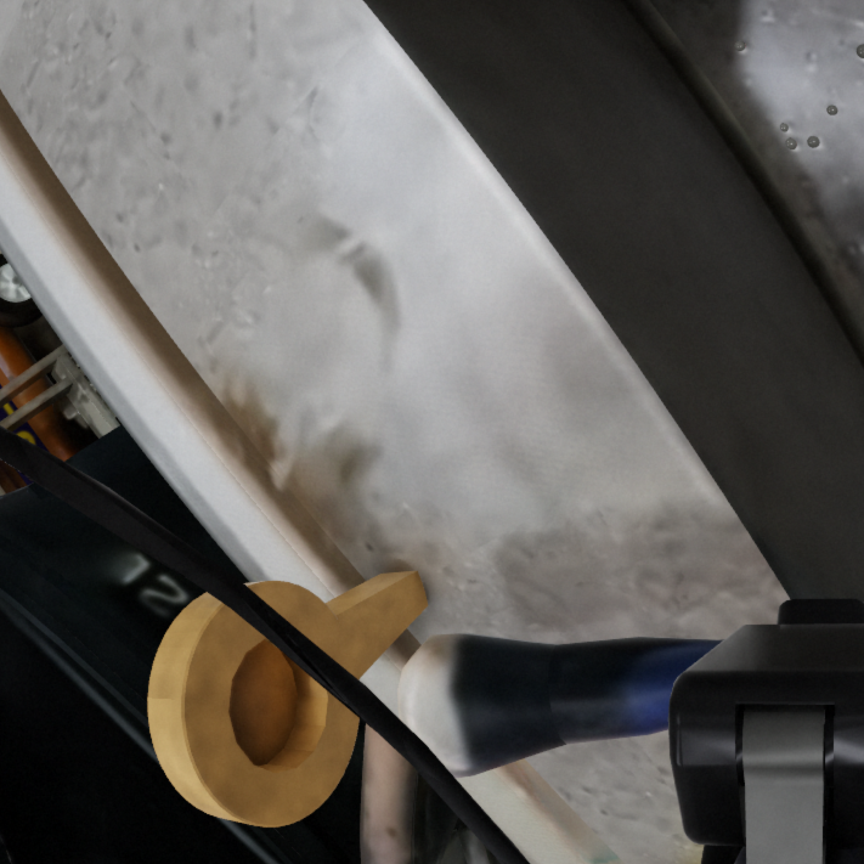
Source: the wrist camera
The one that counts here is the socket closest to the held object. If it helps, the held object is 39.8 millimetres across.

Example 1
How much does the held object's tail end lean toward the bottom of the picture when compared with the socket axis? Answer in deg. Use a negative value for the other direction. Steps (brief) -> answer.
Leading end at (422, 708)
50 mm back along its center line: (596, 691)
If it were straight, that would be at (584, 715)
The difference has a component of 25.2 px toward the top of the picture
At about 3.99 px/mm, that's 25.2 / 3.99 = 6.3 mm
Its tail end leans asin(6.3 / 50) = 7° that way, so its leading end points toward the bottom of the picture
Final answer: -7

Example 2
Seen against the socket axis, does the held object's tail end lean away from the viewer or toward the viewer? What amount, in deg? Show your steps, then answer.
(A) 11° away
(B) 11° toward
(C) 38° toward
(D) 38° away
If it were straight, the held object would be seen about 52° from end-on
It's seen about 63° from end-on
Its tail end leans 63 - 52 = 11° away from the viewer, so its leading end points toward the viewer
Final answer: A

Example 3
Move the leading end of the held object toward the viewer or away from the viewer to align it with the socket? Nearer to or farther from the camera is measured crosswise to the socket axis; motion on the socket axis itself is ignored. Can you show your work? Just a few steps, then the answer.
Leading end at (422, 708), socket at (281, 704)
Gap along the axis ≈ 46.5 mm
Pushed straight in, it lands at (308, 702)
Its miss has a component of 27.7 px away from the viewer
Scale that way ≈ 2.34 px/mm
Offset = 27.7 / 2.34 = 11.8 mm
Final answer: toward

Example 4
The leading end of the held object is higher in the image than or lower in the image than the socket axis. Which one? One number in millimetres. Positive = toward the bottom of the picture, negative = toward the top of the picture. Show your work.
Leading end at (422, 708), socket at (281, 704)
Gap along the axis ≈ 46.5 mm
Pushed straight in, it lands at (308, 702)
Its miss has a component of 3.2 px toward the top of the picture
Scale that way ≈ 3.3 px/mm
Offset = 3.2 / 3.3 = 1.0 mm
Final answer: -1.0
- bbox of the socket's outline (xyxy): [229, 636, 327, 771]
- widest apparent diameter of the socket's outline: 135 px
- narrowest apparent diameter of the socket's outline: 97 px
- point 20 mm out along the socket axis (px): (326, 706)
